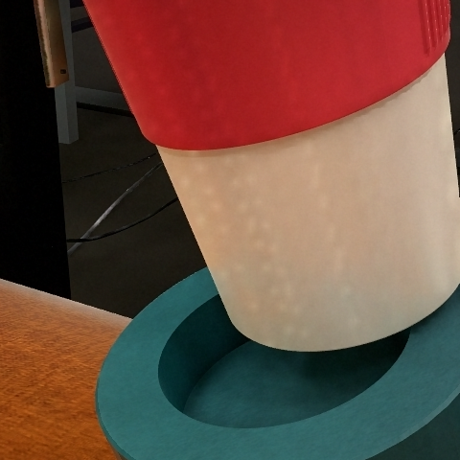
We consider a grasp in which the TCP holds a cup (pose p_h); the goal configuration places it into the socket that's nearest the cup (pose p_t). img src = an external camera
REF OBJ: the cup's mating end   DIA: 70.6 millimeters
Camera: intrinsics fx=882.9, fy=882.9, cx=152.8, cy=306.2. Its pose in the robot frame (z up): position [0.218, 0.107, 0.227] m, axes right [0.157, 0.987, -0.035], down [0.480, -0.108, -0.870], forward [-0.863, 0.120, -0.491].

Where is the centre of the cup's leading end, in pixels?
(341, 279)
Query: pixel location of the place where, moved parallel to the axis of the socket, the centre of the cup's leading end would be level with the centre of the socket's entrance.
(344, 287)
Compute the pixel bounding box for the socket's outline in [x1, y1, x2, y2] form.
[158, 265, 411, 428]
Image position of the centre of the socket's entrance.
(279, 338)
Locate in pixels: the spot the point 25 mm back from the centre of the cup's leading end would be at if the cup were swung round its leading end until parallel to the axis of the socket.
(321, 204)
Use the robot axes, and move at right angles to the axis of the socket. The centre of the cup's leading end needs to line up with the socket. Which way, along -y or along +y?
-y
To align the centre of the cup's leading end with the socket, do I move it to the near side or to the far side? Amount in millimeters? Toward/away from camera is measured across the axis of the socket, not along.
15.9 mm to the near side
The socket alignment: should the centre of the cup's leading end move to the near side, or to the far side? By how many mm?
15.9 mm to the near side
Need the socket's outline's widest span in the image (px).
261
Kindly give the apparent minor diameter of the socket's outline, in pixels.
150
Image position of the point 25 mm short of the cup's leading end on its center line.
(322, 204)
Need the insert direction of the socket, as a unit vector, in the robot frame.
[0.00, 0.30, -0.95]
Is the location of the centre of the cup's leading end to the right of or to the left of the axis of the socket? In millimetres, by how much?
21.4 mm right
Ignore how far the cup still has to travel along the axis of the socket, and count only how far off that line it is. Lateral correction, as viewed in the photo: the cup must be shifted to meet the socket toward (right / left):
Left
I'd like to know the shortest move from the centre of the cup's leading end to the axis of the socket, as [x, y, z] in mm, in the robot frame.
[12.3, -22.6, -7.1]
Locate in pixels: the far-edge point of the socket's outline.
(264, 274)
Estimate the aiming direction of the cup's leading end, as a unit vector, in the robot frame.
[0.01, 0.29, -0.96]
